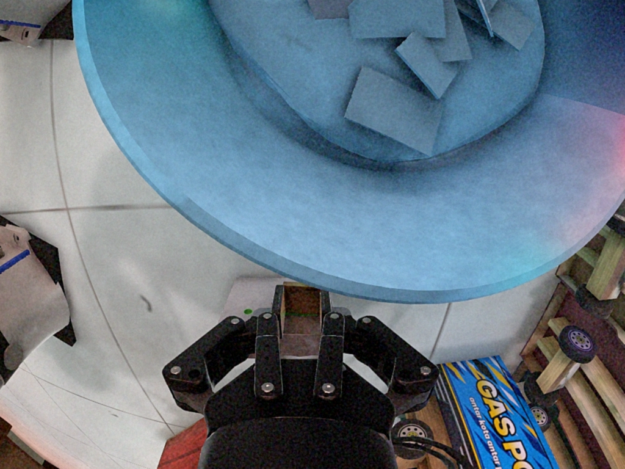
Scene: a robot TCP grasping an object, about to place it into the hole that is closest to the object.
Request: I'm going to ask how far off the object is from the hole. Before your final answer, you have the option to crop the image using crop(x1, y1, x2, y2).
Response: crop(240, 250, 340, 350)
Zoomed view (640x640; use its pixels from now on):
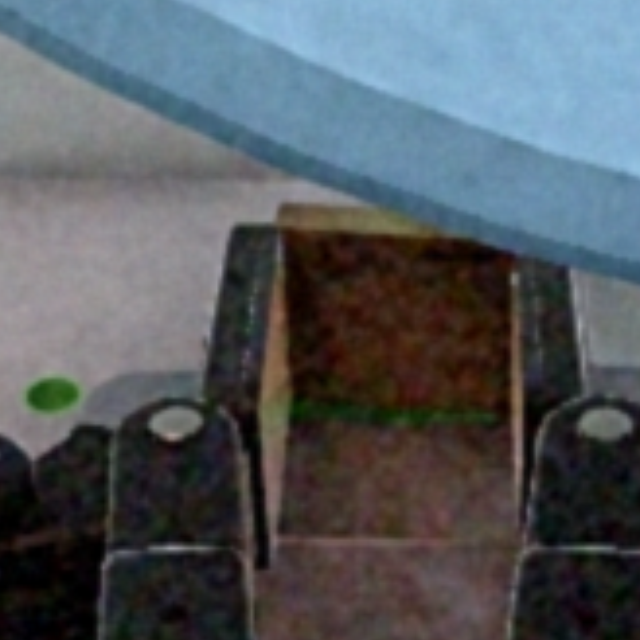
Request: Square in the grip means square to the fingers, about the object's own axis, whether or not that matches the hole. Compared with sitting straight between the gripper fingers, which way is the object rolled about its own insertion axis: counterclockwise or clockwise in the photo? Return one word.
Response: clockwise
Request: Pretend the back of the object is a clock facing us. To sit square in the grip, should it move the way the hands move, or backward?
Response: It should move backward, 7°.
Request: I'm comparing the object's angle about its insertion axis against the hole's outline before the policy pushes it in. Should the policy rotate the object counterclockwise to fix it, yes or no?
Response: Yes.
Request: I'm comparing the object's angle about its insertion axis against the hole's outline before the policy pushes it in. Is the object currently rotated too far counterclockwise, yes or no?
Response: No.
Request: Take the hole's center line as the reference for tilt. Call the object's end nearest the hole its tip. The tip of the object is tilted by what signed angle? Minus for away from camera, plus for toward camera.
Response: +3°
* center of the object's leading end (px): [403, 395]
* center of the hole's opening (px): [406, 402]
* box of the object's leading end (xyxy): [281, 373, 523, 417]
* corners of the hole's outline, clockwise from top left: [286, 384], [528, 385], [529, 419], [282, 418]
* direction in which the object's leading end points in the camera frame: [0.00, 0.93, 0.36]
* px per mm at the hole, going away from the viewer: 5.4
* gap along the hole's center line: 1.1 mm
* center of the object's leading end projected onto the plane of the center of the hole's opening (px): [403, 402]
